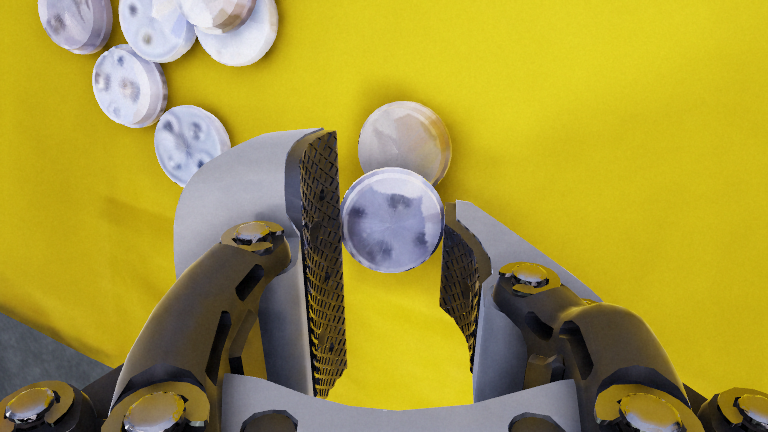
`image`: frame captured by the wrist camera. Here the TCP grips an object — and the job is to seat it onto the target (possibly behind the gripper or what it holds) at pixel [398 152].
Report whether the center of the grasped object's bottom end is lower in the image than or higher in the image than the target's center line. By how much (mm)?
lower, 14.3 mm

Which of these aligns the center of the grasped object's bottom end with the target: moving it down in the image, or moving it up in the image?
up

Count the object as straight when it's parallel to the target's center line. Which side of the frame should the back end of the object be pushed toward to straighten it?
Left

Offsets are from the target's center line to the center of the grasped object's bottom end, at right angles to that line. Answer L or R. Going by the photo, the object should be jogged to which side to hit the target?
L

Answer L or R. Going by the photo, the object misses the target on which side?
R

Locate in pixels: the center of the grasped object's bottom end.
[391, 219]

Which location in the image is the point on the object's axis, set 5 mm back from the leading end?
[392, 224]

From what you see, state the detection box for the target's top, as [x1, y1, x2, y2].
[357, 108, 440, 195]

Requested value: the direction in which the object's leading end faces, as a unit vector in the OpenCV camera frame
[-0.02, -0.23, 0.97]

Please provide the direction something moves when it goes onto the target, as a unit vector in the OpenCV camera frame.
[0.35, -0.26, 0.90]

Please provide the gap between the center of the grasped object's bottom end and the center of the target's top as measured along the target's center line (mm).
13.1 mm

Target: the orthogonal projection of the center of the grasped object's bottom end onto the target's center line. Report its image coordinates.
[380, 160]

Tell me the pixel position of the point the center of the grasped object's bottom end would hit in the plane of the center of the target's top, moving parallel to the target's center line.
[407, 206]
